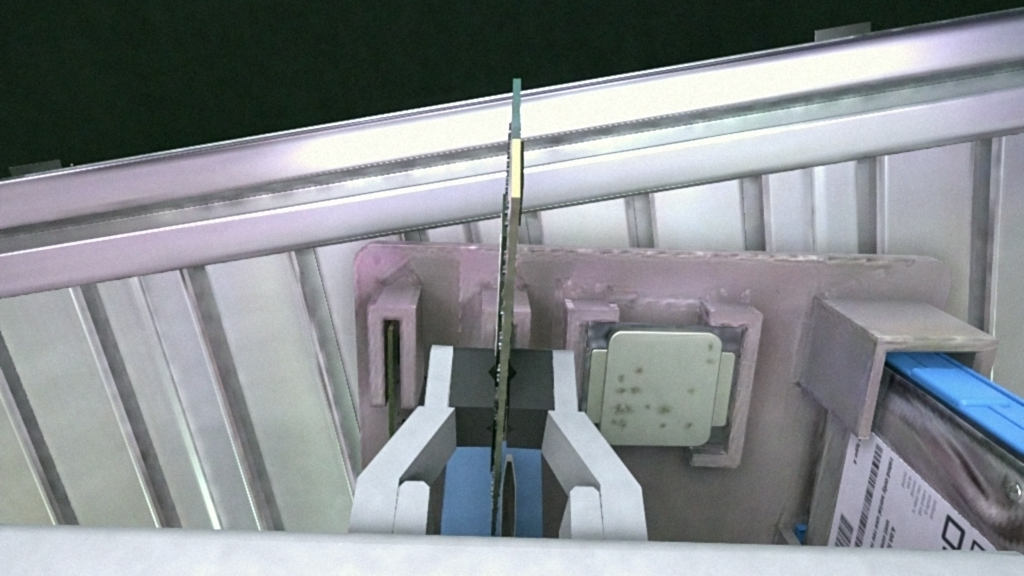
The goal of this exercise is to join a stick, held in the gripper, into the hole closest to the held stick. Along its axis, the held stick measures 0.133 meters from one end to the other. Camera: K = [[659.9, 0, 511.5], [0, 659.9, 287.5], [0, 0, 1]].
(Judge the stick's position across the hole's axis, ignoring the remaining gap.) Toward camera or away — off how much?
4.6 mm away from the camera.

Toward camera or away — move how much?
4.6 mm toward the camera.

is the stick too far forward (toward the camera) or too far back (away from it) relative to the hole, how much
too far back, 4.6 mm

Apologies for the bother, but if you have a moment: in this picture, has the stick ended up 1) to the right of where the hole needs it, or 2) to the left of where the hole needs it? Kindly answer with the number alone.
2

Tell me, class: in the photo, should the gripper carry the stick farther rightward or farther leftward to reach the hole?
It should carry it farther rightward.

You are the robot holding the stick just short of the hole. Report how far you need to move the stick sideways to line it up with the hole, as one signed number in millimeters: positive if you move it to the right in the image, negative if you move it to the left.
+4.6 mm
